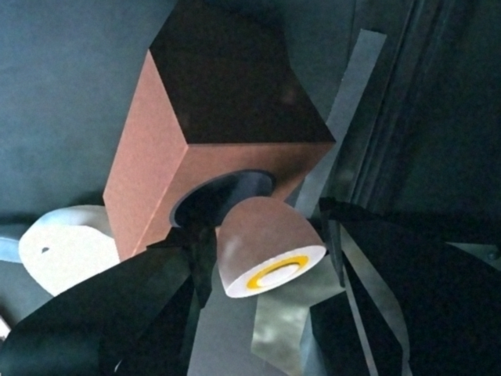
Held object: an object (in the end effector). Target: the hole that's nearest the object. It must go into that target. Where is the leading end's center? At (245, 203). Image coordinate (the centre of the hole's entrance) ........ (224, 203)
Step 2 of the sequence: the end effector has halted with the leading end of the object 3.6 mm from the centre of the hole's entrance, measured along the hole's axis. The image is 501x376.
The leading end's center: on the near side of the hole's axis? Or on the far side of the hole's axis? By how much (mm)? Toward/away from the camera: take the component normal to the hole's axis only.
0 mm

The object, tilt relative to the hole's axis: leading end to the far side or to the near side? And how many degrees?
Far side, 2°

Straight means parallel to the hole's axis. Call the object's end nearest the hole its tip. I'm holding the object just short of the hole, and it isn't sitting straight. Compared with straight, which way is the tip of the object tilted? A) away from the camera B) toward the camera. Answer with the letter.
A

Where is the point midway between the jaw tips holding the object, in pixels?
(268, 217)

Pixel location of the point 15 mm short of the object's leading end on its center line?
(261, 238)

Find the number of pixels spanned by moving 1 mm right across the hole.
2.6

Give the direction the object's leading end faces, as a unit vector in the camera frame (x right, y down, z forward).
[-0.38, -0.81, 0.45]

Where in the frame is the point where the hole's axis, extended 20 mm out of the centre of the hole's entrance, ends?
(244, 250)

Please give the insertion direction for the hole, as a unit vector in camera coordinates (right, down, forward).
[-0.38, -0.82, 0.43]

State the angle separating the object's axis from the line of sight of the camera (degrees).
65°

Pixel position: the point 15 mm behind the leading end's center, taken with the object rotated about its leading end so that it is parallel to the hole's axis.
(260, 238)

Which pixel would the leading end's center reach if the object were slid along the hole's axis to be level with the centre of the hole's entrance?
(241, 195)
